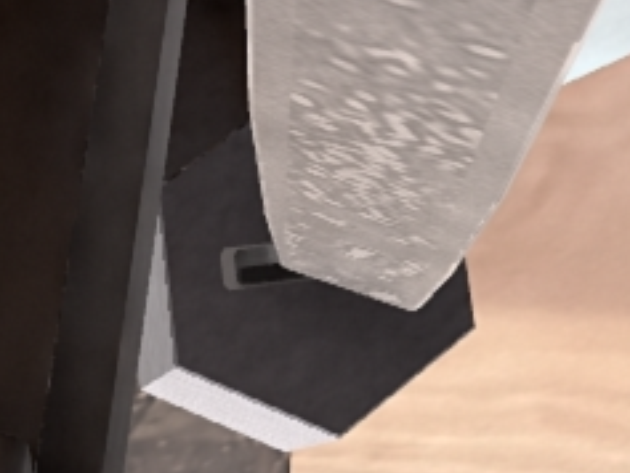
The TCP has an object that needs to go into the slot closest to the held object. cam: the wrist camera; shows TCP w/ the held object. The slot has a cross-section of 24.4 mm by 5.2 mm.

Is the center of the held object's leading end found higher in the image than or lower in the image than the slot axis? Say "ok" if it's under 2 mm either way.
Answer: Lower

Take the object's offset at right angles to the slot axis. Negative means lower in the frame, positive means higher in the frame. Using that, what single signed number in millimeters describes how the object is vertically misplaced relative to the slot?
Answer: -6 mm

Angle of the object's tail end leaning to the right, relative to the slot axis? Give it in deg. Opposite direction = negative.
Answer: -8.9

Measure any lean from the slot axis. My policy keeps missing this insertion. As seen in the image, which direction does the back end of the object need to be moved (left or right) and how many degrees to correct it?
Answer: Right, 8.9 degrees

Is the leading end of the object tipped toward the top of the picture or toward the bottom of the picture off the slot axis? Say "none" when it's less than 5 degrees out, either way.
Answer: none

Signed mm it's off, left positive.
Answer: 1 mm

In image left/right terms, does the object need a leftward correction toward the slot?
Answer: No

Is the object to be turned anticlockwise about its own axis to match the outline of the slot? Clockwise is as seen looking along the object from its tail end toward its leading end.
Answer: Yes
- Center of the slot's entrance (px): (317, 258)
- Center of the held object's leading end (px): (351, 278)
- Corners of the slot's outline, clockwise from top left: (233, 250), (395, 230), (400, 265), (237, 286)
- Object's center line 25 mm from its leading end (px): (358, 241)
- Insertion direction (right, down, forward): [-0.24, 0.31, 0.92]
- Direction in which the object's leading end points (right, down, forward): [-0.08, 0.38, 0.92]
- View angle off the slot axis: 12.1 degrees

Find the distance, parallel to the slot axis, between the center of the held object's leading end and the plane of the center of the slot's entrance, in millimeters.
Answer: Hard to tell from nearly end-on: about 9 to 43 mm. A side view would settle it.
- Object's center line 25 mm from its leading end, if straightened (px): (390, 255)
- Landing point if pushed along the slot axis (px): (309, 302)
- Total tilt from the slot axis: 9.7 degrees
